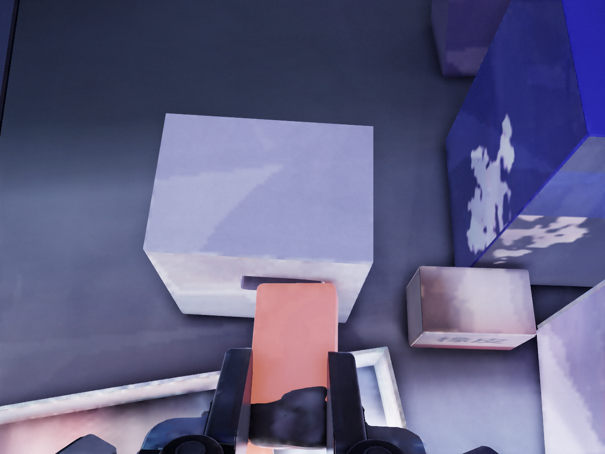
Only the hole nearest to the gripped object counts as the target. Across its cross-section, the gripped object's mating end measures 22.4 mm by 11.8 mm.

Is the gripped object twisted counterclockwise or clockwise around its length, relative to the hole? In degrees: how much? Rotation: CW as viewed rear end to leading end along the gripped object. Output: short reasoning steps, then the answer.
Across its leading end, its midline runs from (260, 288) to (336, 287)
Matched to the hole, that would run from (259, 286) to (336, 290)
So it's rolled about 10° counterclockwise
Final answer: counterclockwise, 10°

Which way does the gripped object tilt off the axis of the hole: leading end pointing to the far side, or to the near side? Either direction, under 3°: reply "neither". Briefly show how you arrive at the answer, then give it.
If it were straight, the gripped object would be seen about 73° from end-on
It's seen about 69° from end-on
Its rear end leans 73 - 69 = 4° to the near side, so its leading end points to the far side
Final answer: far side

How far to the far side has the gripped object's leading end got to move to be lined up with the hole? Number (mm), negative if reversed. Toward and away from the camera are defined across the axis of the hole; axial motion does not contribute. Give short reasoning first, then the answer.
Leading end at (298, 288), hole at (281, 285)
Gap along the axis ≈ 1.0 mm
Pushed straight in, it lands at (298, 284)
Its miss has a component of 1.4 px to the near side
Scale that way ≈ 1.03 px/mm
Offset = 1.4 / 1.03 = 1.4 mm
Final answer: +1.4

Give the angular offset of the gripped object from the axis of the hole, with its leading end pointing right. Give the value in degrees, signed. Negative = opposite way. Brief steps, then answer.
Leading end at (298, 288)
30 mm back along its center line: (293, 395)
If it were straight, that would be at (292, 396)
The difference has a component of 0.4 px right
At about 3.76 px/mm, that's 0.4 / 3.76 = 0.1 mm
Its rear end leans asin(0.1 / 30) = 0° that way
Final answer: 0
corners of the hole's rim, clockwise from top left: (238, 275), (325, 280), (322, 294), (241, 289)
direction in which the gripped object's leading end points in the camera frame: [0.04, -0.89, 0.45]
